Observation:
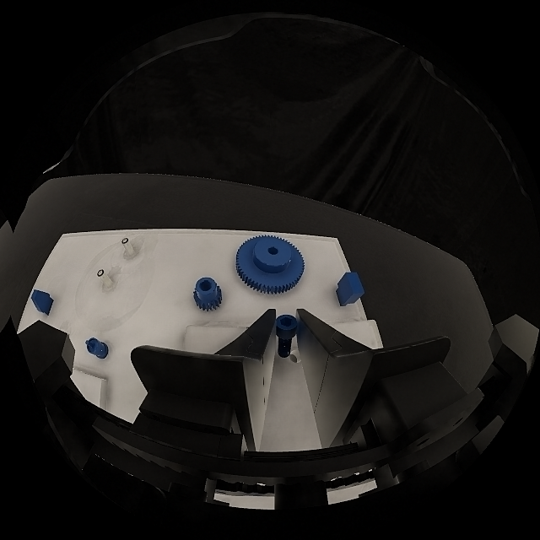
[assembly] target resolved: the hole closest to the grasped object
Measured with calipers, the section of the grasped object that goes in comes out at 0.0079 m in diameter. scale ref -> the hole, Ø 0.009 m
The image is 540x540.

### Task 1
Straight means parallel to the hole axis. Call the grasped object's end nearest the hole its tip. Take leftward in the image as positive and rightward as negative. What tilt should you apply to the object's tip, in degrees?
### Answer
8°
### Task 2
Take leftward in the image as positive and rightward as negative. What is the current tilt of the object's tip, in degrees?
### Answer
-8°
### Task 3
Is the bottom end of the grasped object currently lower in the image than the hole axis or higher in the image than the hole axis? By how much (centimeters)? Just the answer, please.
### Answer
0.1 cm higher
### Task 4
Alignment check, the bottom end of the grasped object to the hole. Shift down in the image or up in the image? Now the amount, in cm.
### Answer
0.1 cm down
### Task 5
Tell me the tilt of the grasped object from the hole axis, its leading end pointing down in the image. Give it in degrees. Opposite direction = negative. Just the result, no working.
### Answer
24
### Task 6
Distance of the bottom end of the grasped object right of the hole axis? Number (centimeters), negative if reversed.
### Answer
-1.0
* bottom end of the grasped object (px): (284, 352)
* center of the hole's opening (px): (296, 356)
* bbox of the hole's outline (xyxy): [289, 349, 302, 362]
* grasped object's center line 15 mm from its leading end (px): (285, 337)
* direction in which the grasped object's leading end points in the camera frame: [0.00, 0.88, 0.47]
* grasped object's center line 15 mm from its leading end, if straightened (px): (289, 346)
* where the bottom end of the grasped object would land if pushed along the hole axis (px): (282, 354)
